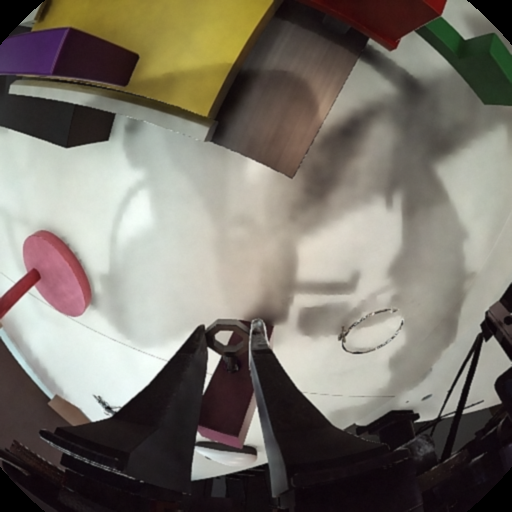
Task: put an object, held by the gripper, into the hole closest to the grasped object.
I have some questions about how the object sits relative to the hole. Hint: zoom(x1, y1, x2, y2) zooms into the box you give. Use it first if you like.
zoom(190, 320, 290, 420)
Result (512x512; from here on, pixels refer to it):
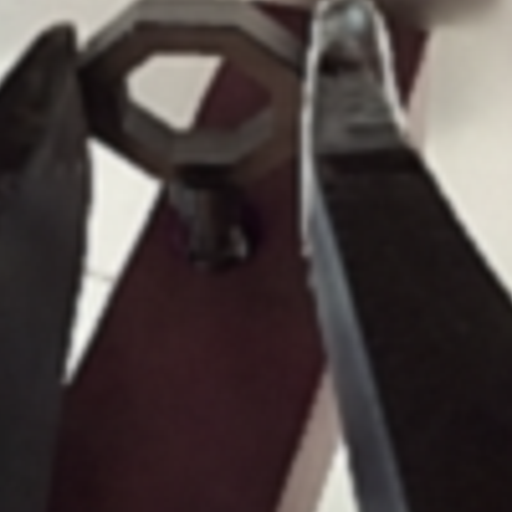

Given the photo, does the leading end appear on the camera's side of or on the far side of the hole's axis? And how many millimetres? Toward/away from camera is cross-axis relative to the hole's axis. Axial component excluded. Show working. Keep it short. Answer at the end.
Leading end at [217, 265], hole at [218, 229]
Gap along the axis ≈ 4.1 mm
Pushed straight in, it lands at [221, 284]
Its miss has a component of 54.0 px towards the camera
Scale that way ≈ 7.36 px/mm
Offset = 54.0 / 7.36 = 7.3 mm
So: camera's side, 7.3 mm

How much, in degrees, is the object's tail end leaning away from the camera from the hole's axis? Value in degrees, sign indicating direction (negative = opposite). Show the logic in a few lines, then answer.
If it were straight, the object would be seen about 32° from end-on
It's seen about 38° from end-on
Its tail end leans 38 - 32 = 6° away from the camera, so its leading end points towards the camera
So: 6

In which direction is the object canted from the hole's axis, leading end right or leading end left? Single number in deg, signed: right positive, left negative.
-2

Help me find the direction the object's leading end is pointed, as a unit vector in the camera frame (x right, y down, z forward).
[0.01, 0.92, 0.39]

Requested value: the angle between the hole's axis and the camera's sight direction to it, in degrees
34°

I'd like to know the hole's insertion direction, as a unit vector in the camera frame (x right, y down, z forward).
[0.02, 0.87, 0.49]

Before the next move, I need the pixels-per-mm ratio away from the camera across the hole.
7.1

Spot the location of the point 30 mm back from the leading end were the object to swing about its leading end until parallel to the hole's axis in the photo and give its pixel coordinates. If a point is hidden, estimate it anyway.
[186, 90]

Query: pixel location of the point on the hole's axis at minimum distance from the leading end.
[214, 210]
